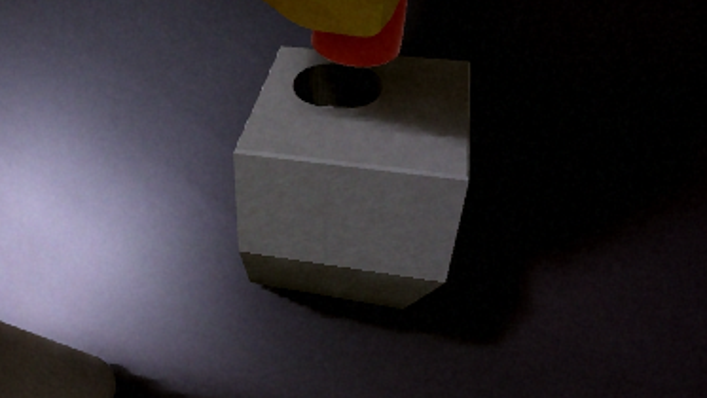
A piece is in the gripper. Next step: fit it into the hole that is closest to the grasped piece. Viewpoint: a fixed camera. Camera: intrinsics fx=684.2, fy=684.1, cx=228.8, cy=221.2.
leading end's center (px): (354, 46)
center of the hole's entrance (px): (337, 84)
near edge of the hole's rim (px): (335, 109)
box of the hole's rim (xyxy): [292, 63, 382, 108]
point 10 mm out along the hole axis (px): (340, 37)
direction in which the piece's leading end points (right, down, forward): [-0.03, 0.74, 0.67]
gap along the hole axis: 0.010 m
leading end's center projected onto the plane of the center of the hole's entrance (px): (351, 94)
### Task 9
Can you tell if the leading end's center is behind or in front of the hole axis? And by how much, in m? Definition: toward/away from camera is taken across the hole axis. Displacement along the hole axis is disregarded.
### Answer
in front, 0.004 m
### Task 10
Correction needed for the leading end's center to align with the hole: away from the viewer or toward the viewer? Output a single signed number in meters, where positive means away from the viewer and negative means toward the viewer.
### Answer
0.004
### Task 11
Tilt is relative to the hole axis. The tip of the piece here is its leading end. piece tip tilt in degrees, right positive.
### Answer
-4.4
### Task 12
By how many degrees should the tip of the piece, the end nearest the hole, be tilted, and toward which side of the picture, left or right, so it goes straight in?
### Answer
4.4° to the right
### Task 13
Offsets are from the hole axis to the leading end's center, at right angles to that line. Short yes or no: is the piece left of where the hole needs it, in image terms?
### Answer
No
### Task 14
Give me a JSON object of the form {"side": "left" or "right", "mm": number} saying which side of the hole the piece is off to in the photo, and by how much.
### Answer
{"side": "right", "mm": 3}
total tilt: 4.4 deg
